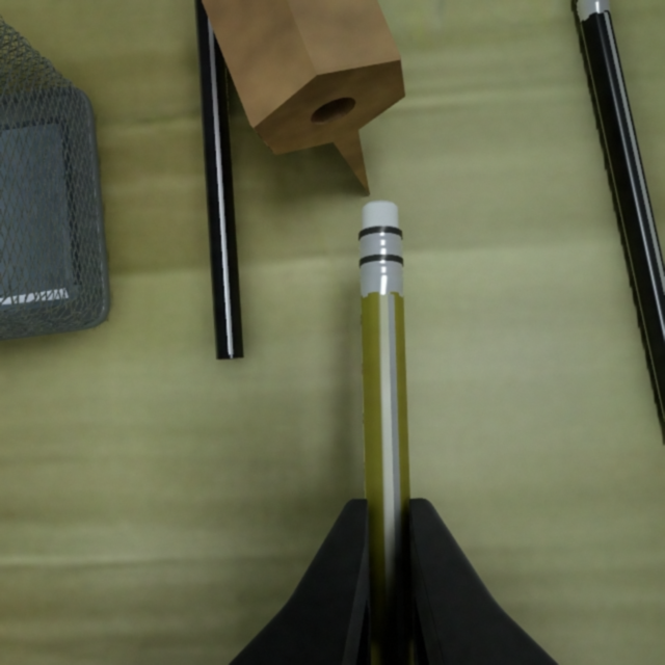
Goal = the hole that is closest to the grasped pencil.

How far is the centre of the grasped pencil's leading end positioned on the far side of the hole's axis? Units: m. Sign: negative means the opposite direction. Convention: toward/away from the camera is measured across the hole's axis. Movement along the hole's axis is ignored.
0.0050
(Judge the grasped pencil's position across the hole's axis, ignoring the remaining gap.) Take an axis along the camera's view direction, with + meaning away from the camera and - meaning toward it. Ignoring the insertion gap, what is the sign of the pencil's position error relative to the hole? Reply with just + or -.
+
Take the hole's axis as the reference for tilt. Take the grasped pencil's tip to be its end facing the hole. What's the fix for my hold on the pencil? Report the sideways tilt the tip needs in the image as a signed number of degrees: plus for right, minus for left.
-19°
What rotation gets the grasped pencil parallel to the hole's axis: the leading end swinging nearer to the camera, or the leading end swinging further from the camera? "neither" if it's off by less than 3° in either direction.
nearer
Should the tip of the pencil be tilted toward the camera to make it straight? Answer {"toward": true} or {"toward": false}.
{"toward": true}
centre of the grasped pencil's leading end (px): (379, 205)
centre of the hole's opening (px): (333, 111)
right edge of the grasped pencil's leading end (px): (397, 204)
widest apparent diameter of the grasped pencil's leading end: 36 px
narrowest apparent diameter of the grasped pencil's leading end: 13 px
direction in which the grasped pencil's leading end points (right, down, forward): [-0.01, -0.98, 0.18]
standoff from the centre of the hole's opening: 0.0178 m
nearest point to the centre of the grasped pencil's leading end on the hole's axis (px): (370, 202)
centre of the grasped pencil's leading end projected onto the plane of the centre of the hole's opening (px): (344, 118)
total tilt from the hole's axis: 21°
